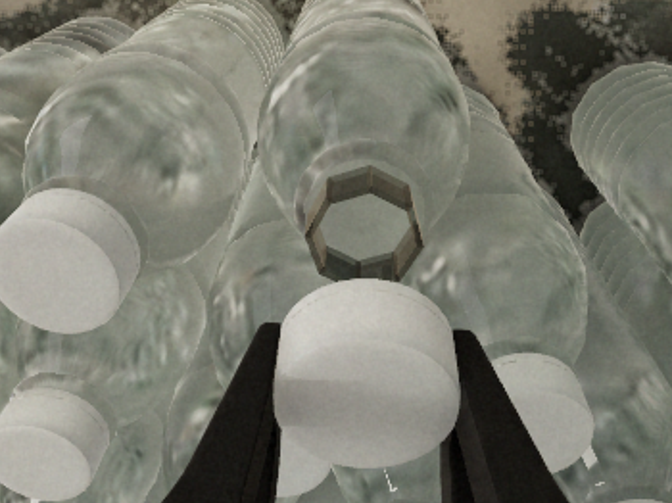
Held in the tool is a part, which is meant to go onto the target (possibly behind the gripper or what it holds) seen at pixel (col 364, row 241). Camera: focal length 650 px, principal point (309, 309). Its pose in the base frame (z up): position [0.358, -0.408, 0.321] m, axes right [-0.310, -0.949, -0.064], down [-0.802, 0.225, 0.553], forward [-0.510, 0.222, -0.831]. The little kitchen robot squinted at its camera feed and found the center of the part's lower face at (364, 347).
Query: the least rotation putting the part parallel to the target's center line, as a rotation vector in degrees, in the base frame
[1, 4, 0]

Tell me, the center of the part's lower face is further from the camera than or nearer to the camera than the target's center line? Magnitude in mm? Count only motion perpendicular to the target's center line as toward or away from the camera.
further, 5.3 mm

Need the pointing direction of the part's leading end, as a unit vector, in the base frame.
[0.08, -0.03, -1.00]

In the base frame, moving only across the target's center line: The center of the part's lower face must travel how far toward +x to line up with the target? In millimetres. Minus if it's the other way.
5.1

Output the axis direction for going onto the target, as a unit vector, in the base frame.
[0.00, 0.00, -1.00]

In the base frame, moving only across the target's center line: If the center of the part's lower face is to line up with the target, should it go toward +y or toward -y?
-y
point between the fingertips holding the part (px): (364, 344)
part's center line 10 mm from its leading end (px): (365, 390)
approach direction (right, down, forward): [0.06, -0.55, 0.83]
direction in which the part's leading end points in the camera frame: [0.06, -0.62, 0.78]
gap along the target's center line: 27.1 mm
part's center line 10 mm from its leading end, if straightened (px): (365, 386)
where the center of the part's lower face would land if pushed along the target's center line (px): (363, 264)
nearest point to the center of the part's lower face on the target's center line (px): (365, 320)
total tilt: 5°
